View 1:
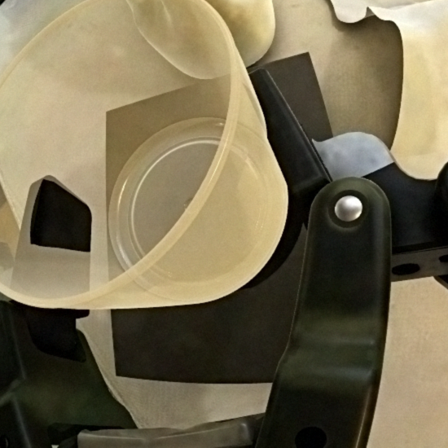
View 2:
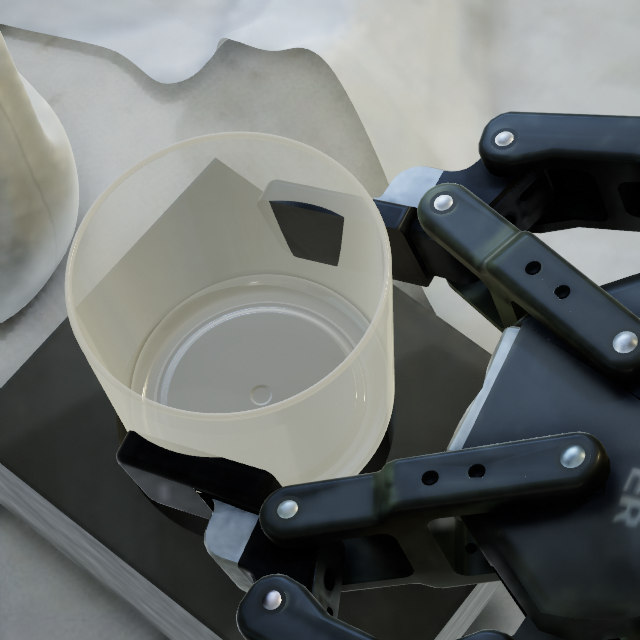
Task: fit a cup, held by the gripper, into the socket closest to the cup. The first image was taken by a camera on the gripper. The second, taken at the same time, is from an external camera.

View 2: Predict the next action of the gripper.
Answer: Tilt the cup's rear end 5° right and 4° closer to the camera, pivoting on its leading end. Shift the cup 2 mm left and 3 mm farther from the camera. Then guide it straight in.
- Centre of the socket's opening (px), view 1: [212, 204]
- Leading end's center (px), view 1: [193, 207]
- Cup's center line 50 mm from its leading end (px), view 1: [92, 139]
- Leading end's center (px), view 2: [262, 398]
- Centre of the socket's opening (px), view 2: [256, 411]
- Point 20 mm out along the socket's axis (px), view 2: [253, 379]
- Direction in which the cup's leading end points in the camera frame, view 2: [0.09, 0.46, 0.88]
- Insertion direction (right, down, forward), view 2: [-0.01, 0.40, 0.91]
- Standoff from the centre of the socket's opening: 16 mm
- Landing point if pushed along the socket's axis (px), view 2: [263, 422]
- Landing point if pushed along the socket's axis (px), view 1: [210, 213]
